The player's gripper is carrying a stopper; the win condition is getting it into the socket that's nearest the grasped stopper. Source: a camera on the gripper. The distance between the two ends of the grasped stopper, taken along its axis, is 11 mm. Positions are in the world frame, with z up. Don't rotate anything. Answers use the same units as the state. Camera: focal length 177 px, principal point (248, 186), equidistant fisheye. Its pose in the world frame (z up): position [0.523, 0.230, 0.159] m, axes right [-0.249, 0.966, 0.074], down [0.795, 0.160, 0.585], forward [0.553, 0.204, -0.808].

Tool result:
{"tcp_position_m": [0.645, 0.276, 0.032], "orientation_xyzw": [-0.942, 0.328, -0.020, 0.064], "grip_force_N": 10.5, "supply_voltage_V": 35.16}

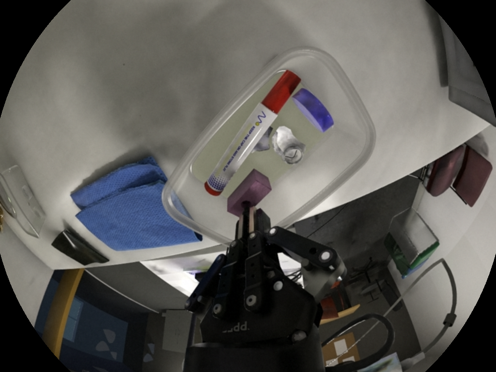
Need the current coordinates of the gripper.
[0.645, 0.276, 0.032]

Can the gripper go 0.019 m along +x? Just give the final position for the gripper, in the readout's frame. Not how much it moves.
[0.664, 0.276, 0.032]
